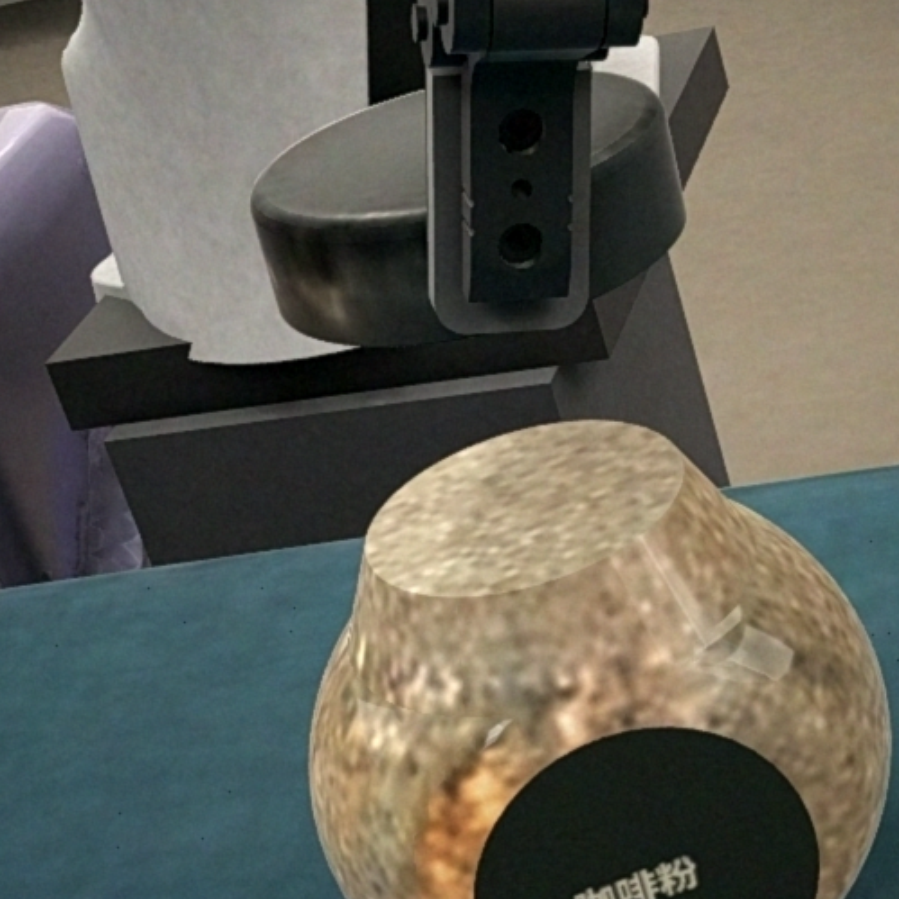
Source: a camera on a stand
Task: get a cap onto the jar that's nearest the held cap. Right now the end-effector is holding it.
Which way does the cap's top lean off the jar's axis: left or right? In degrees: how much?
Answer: Right, 3°

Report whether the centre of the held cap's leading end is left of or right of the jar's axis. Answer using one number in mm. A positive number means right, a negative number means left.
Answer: 5.3

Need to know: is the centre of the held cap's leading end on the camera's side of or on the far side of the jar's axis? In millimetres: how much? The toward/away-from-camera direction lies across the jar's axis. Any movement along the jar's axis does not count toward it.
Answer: Far side, 1.4 mm

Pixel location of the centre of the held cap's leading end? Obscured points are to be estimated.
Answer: (481, 255)

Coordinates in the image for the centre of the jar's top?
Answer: (523, 503)

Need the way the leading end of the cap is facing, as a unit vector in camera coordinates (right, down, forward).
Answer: [0.21, 0.90, 0.39]

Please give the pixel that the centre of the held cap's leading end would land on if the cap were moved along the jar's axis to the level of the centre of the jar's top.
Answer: (553, 490)

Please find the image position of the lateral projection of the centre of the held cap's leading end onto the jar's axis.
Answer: (450, 268)
